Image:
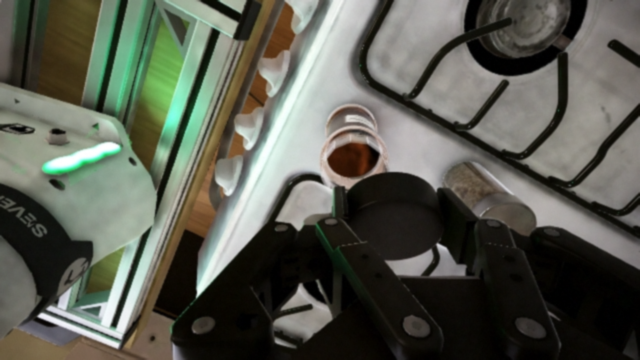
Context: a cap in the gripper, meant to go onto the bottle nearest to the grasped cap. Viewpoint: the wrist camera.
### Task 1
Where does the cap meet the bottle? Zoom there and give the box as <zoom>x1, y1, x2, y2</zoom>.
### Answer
<zoom>310, 70, 500, 260</zoom>
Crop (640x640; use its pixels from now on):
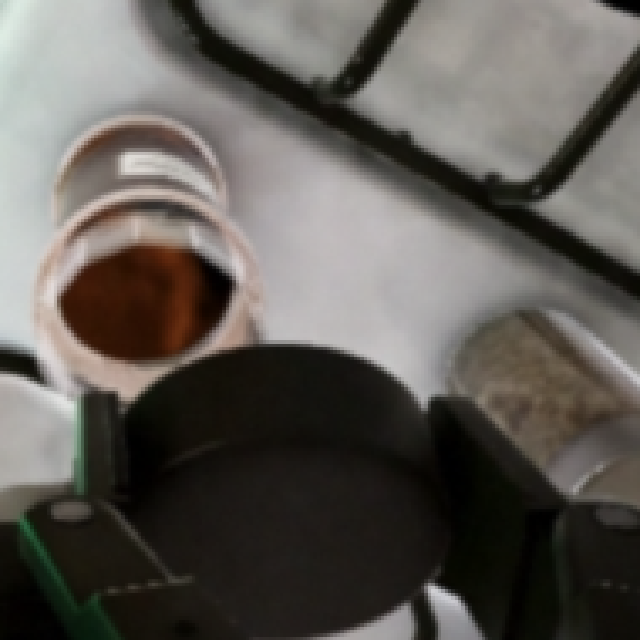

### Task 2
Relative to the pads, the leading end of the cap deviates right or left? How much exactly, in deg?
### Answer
Right, 2°

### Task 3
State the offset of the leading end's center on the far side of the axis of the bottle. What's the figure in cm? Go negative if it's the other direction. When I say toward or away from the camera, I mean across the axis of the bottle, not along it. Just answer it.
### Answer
0.8

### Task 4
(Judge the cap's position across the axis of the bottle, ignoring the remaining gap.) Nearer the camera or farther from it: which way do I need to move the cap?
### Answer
Nearer the camera.

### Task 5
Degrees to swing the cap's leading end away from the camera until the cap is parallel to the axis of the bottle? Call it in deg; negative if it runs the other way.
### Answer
20

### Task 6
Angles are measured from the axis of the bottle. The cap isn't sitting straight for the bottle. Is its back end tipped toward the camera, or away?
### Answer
Away

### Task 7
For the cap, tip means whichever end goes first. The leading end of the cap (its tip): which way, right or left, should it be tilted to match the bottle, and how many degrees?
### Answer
Left, 4°
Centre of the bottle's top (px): (150, 347)
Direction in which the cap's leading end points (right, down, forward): [0.06, -0.69, 0.72]
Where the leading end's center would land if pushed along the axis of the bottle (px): (240, 367)
